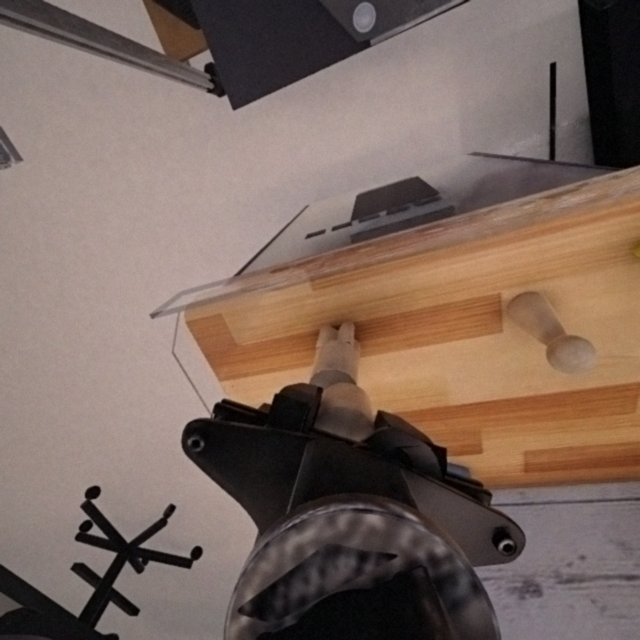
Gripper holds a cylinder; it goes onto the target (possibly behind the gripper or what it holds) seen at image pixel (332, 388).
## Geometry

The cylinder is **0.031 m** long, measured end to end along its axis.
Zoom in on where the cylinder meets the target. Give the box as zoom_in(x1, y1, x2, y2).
zoom_in(280, 350, 430, 500)
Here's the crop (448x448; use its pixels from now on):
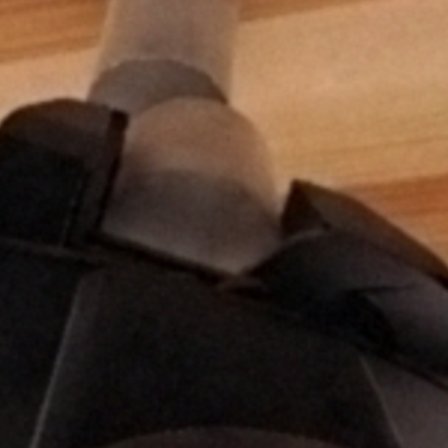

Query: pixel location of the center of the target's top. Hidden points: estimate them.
x=157, y=115

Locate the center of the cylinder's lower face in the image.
x=194, y=170

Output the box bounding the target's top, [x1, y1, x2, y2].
[85, 56, 231, 169]

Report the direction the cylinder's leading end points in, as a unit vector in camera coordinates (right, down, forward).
[0.12, -0.17, 0.98]

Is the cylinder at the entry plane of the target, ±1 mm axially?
no

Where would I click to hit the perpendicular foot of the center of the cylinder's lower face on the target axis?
x=150, y=164

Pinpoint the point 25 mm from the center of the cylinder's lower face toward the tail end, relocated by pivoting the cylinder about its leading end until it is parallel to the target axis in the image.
x=183, y=285

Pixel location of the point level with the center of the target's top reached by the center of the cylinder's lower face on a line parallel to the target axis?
x=198, y=120

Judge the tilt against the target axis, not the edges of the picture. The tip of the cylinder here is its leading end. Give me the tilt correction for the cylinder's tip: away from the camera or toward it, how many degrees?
Toward the camera, 19°

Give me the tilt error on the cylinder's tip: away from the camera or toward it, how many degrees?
Away from the camera, 19°

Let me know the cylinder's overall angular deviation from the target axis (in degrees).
19°
